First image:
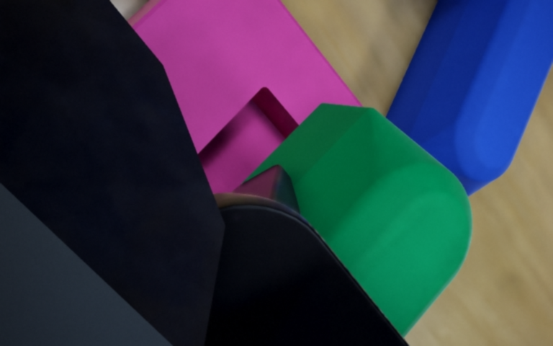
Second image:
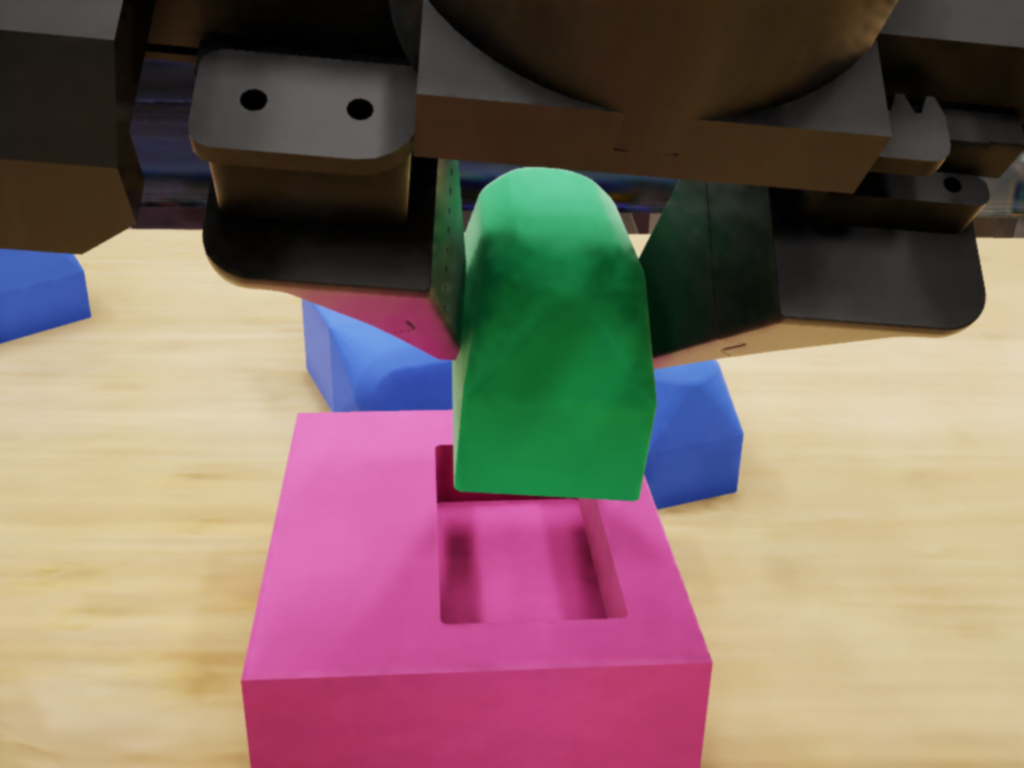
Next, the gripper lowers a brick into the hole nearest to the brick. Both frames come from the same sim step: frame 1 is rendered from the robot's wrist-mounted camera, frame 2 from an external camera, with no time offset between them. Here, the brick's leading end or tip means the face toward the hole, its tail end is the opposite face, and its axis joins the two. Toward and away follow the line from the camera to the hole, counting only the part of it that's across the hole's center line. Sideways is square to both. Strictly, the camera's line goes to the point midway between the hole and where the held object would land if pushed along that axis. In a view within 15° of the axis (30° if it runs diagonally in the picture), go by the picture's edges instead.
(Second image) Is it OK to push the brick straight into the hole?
No. Tilt the brick's tail end 4.9 deg left, pivoting on its leading end. Shift the brick 0.22 cm left and 0.25 cm away from the camera. Then push it straight in.
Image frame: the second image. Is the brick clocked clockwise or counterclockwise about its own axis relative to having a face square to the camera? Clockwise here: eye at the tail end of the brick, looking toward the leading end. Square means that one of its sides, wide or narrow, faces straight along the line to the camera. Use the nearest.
counterclockwise
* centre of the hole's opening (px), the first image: [222, 220]
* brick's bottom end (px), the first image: [266, 250]
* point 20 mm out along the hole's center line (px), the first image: [253, 230]
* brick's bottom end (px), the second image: [534, 404]
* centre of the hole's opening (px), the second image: [519, 520]
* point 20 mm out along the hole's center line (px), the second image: [521, 435]
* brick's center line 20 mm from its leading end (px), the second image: [546, 310]
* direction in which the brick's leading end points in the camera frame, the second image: [-0.10, 0.88, 0.46]
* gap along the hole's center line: 2.81 cm
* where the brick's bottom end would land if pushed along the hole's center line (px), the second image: [530, 527]
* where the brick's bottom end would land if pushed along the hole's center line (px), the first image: [220, 232]
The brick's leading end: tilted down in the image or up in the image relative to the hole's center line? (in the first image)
up
